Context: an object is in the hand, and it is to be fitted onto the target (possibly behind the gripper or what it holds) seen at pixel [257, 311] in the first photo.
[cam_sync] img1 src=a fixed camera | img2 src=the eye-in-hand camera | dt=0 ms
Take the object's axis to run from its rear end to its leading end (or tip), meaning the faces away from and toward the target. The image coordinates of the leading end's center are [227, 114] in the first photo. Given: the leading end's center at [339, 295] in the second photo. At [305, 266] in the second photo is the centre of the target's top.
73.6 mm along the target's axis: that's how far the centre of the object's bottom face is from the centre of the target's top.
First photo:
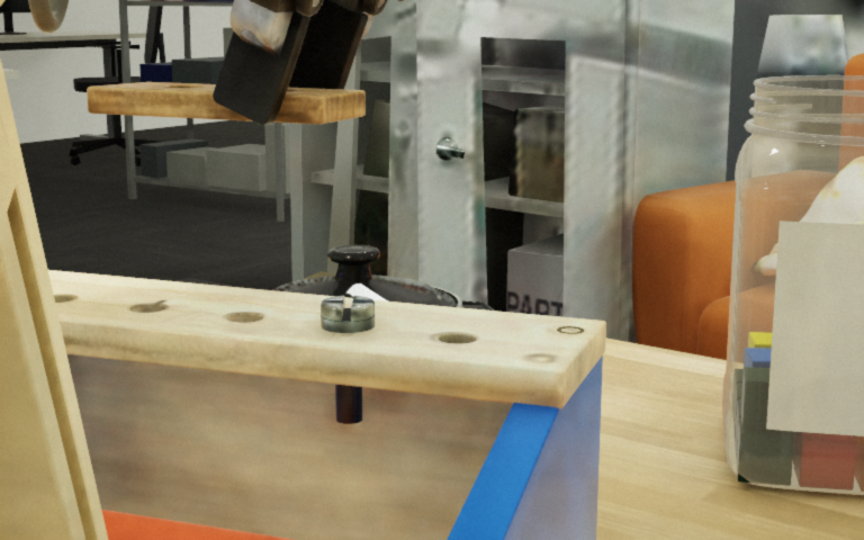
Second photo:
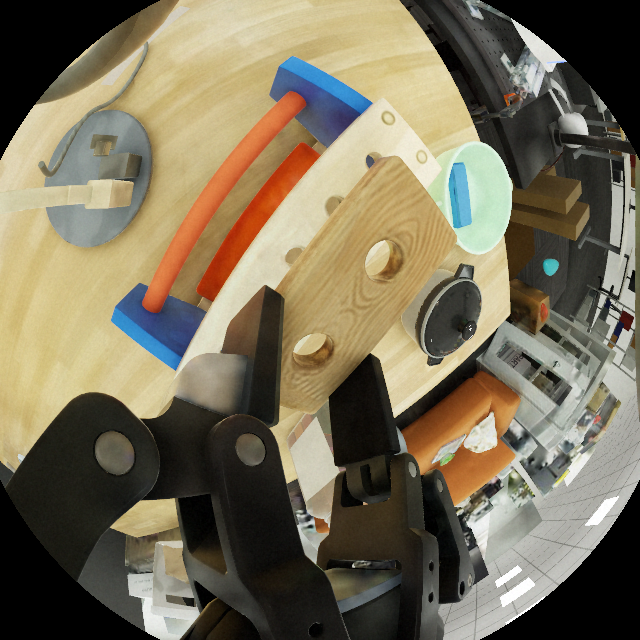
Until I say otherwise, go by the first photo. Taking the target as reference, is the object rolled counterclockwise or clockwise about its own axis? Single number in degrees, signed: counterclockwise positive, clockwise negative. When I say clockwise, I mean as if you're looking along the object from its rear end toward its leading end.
1
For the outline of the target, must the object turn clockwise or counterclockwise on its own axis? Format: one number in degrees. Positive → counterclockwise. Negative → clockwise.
-1
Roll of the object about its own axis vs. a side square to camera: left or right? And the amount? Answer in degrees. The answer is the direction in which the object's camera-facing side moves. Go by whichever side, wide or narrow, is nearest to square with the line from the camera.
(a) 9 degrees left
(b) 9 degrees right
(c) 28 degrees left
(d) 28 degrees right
c
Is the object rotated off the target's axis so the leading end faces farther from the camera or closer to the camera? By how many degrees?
closer, 1 degree
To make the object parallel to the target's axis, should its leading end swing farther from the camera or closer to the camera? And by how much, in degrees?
farther, 1 degree
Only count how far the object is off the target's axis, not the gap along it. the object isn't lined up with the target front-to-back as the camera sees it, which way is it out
forward, toward the camera
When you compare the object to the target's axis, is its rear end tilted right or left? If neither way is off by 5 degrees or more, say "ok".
ok
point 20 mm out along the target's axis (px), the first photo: [255, 258]
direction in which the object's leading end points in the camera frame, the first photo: [-0.02, 0.98, 0.20]
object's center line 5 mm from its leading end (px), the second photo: [345, 301]
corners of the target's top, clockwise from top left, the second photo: [383, 96], [443, 169], [250, 413], [171, 382]
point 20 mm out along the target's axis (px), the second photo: [314, 275]
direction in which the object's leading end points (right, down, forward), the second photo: [-0.31, -0.46, 0.83]
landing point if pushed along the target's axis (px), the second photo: [294, 252]
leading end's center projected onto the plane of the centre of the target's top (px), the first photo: [234, 318]
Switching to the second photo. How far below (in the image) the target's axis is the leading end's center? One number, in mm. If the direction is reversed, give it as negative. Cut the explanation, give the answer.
-9.9
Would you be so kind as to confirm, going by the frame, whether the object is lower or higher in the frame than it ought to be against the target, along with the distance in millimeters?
Higher, 9.9 mm
